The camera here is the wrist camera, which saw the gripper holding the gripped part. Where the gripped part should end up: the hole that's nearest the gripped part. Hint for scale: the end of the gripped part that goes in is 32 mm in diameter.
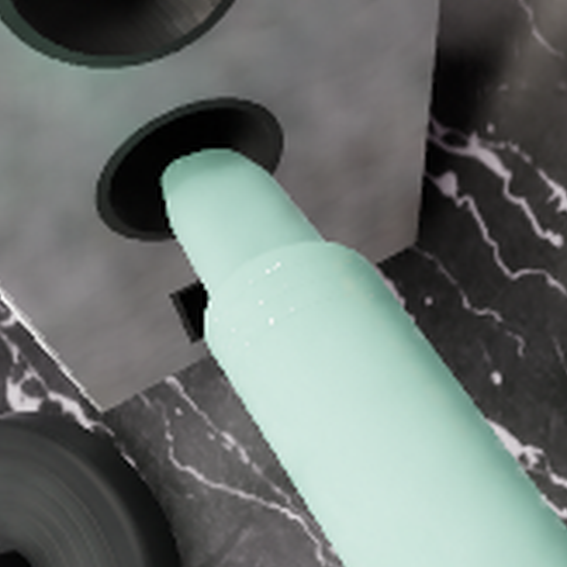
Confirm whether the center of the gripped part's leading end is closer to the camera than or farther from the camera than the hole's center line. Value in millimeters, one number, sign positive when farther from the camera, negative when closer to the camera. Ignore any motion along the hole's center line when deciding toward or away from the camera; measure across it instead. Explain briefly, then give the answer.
Leading end at (206, 179), hole at (195, 173)
Gap along the axis ≈ 6.2 mm
Pushed straight in, it lands at (185, 154)
Its miss has a component of 22.1 px closer to the camera
Scale that way ≈ 3.26 px/mm
Offset = 22.1 / 3.26 = 6.8 mm
Answer: -6.8
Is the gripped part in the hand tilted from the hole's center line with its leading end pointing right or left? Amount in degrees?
Right, 5 deg
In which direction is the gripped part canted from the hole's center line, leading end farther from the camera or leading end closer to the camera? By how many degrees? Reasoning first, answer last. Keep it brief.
If it were straight, the gripped part would be seen about 59° from end-on
It's seen about 43° from end-on
Its tail end leans 59 - 43 = 16° closer to the camera, so its leading end points farther from the camera
Answer: Farther, 16 deg
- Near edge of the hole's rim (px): (157, 128)
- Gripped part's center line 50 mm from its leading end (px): (332, 363)
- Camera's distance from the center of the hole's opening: 20.9 cm
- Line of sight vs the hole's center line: 58 deg
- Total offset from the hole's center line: 6.8 mm
